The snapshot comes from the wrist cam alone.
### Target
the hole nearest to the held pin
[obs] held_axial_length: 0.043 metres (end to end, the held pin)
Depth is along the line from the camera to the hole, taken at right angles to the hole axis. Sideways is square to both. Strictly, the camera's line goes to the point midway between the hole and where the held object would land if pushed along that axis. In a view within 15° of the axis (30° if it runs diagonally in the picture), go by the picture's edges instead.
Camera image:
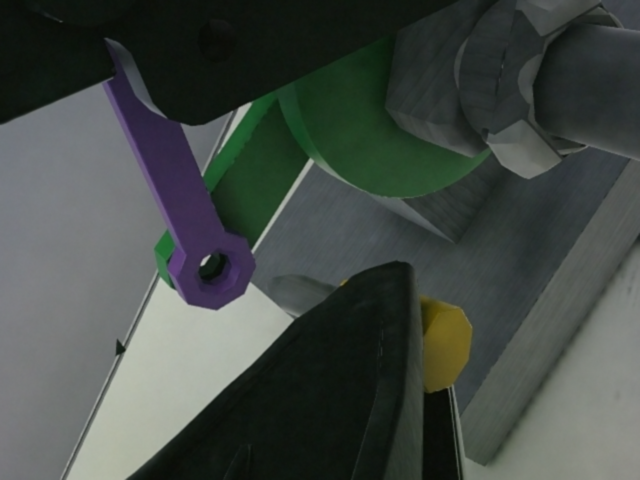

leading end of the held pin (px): [271, 284]
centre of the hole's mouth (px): [217, 271]
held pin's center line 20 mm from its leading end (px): [342, 311]
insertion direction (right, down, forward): [-0.53, -0.33, 0.78]
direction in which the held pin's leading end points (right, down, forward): [-0.67, -0.20, 0.72]
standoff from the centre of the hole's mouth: 24 mm
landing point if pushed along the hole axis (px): [219, 244]
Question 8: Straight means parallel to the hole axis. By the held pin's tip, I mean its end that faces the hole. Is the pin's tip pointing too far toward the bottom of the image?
Yes
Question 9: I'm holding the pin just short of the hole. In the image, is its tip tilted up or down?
Down
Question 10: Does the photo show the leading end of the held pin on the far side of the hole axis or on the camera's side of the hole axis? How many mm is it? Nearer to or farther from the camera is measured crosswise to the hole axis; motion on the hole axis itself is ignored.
4 mm to the camera's side
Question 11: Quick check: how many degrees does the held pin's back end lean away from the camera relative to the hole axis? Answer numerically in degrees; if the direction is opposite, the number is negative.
+3
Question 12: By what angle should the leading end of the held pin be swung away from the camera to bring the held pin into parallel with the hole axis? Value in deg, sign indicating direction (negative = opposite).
+3
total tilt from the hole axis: 12°
